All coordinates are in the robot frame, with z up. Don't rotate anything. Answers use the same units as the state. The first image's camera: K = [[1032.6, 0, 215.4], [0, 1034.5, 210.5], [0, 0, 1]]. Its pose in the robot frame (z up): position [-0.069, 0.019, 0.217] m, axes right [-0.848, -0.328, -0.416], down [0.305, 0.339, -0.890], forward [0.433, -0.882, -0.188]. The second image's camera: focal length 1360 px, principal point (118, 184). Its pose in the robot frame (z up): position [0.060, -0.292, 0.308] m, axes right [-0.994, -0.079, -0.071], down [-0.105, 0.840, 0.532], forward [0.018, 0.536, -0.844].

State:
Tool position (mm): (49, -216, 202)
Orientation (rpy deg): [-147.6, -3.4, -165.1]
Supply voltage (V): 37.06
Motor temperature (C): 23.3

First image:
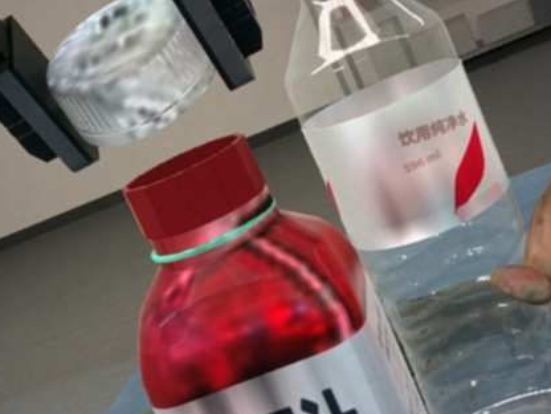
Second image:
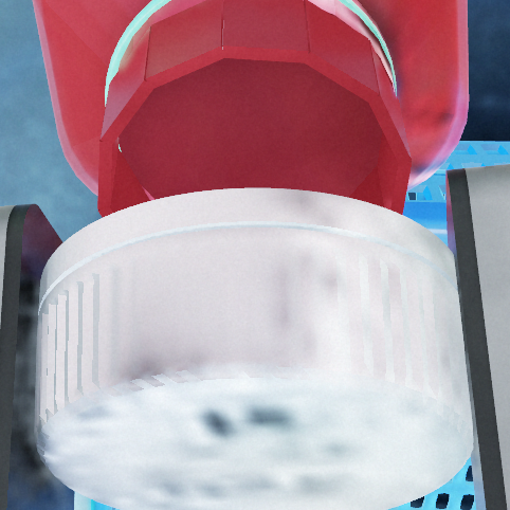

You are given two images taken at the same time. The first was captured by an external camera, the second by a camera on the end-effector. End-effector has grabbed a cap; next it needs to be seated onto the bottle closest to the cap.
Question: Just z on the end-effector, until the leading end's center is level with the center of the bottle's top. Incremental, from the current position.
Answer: (0, 0, -20)
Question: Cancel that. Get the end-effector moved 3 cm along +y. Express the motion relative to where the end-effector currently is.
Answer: (0, 30, 0)
